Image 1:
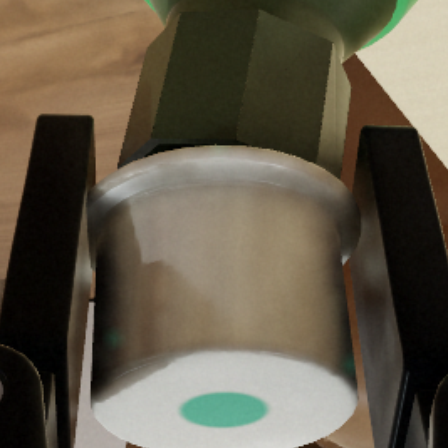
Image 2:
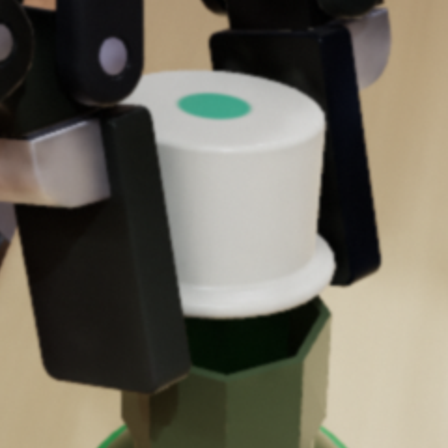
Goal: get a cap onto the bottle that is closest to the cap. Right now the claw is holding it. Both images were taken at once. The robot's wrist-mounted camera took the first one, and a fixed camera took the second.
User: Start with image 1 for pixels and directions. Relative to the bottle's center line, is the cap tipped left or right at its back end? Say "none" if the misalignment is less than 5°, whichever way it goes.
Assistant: Right
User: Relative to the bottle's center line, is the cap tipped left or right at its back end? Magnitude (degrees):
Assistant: 12° right
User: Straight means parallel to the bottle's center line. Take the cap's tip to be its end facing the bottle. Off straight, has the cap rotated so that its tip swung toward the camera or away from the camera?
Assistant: Away from the camera
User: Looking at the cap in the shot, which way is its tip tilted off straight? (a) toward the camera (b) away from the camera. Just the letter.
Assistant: b
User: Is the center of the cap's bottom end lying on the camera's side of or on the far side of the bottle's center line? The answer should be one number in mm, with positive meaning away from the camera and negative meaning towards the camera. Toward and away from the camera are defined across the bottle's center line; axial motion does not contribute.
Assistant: -4
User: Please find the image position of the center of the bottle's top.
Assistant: (225, 190)
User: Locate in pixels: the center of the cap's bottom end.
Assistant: (216, 224)
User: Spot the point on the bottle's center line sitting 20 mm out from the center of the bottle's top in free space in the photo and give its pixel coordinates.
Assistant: (197, 338)
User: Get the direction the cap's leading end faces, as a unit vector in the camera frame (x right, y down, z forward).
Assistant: [0.00, -0.72, 0.70]
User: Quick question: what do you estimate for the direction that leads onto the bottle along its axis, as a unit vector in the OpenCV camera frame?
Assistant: [0.21, -0.78, 0.59]
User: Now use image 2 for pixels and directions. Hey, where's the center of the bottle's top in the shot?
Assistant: (225, 313)
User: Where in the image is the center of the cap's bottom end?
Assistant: (204, 263)
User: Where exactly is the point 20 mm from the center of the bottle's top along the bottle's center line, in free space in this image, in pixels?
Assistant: (228, 197)
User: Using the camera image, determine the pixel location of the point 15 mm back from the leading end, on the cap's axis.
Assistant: (211, 163)
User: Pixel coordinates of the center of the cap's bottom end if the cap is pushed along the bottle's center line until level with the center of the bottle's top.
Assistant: (203, 300)
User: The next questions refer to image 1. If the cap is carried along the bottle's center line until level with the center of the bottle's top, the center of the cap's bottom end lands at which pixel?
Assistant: (225, 176)
